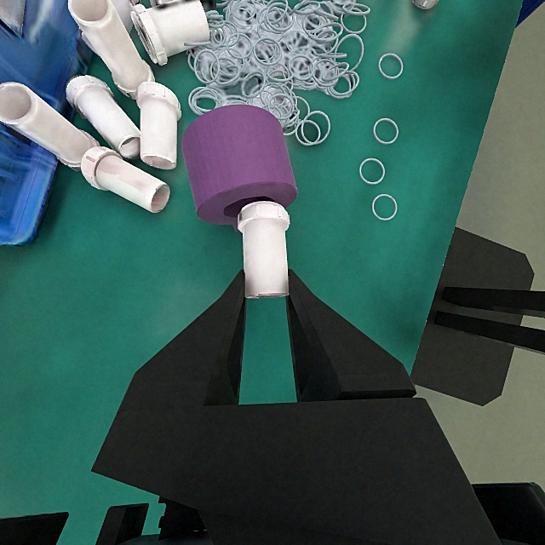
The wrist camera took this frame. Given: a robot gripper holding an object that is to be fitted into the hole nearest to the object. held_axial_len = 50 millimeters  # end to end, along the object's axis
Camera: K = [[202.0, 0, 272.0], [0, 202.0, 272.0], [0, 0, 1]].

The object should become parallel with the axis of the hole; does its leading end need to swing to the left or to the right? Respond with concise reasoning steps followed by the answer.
Leading end at (262, 212)
50 mm back along its center line: (267, 295)
If it were straight, that would be at (282, 293)
The difference has a component of 15.4 px to the left
At about 1.74 px/mm, that's 15.4 / 1.74 = 8.9 mm
Its tail end leans asin(8.9 / 50) = 10° that way, so its leading end points to the right
Answer: Left
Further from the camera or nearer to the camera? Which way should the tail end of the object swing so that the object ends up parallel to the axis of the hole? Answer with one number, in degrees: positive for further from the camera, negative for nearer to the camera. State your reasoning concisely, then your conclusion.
If it were straight, the object would be seen about 73° from end-on
It's seen about 63° from end-on
Its tail end leans 73 - 63 = 10° nearer to the camera, so its leading end points further from the camera
Answer: 10
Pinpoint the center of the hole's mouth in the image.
(249, 208)
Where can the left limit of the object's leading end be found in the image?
(240, 213)
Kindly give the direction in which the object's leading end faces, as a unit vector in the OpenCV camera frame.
[-0.06, -0.98, 0.18]
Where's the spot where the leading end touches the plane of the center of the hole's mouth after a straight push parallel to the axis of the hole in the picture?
(261, 205)
